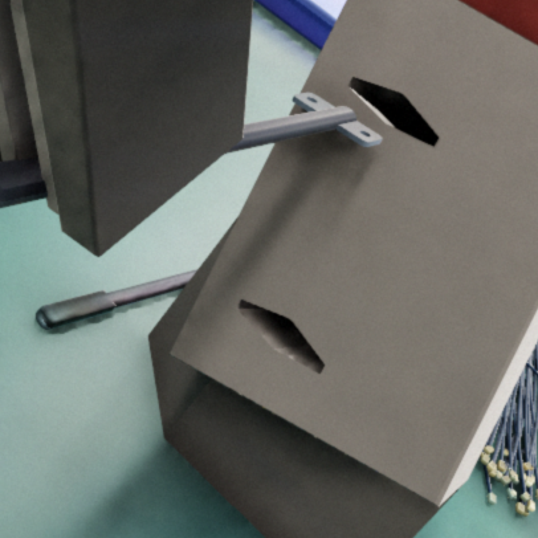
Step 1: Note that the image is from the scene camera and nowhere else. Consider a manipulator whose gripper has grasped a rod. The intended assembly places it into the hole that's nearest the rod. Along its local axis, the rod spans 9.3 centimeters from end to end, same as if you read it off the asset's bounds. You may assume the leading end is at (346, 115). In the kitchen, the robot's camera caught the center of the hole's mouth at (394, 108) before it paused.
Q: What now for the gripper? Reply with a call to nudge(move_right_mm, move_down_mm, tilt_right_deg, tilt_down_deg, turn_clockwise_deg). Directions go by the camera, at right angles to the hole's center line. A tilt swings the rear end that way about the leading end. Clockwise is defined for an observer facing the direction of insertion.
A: nudge(8.9, -1.5, 14, -15, 0)
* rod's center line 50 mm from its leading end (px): (193, 147)
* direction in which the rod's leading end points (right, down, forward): [0.42, -0.17, 0.89]
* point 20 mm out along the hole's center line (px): (370, 88)
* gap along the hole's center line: 2 mm
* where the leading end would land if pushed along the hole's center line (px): (349, 118)
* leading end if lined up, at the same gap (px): (391, 106)
